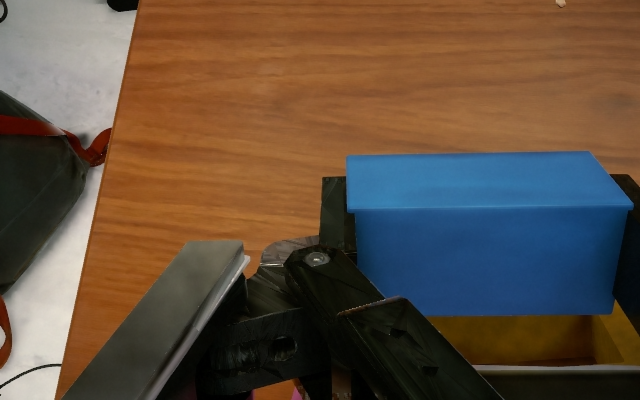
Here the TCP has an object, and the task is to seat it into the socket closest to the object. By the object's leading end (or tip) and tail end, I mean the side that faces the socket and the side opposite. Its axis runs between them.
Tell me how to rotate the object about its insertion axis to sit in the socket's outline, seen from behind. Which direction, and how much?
Clockwise, 5.1 degrees
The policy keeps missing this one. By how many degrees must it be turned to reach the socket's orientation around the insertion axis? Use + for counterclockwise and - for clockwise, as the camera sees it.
-5.1°
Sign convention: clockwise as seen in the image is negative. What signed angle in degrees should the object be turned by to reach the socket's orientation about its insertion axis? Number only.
-5.1
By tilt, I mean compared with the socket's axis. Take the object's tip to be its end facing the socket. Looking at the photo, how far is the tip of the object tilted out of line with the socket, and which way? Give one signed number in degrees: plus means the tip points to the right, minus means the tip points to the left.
-8.9°
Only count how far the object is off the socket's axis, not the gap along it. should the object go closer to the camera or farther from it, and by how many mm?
farther from the camera, 9.8 mm
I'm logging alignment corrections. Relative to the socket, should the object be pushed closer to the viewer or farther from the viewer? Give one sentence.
It should be pushed farther from the viewer.
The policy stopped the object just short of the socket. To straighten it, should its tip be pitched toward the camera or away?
Its tip should be pitched toward the camera.
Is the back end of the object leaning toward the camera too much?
Yes
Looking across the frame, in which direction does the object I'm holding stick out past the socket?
To the left.
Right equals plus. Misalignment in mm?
-1.4 mm
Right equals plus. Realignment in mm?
1.4 mm
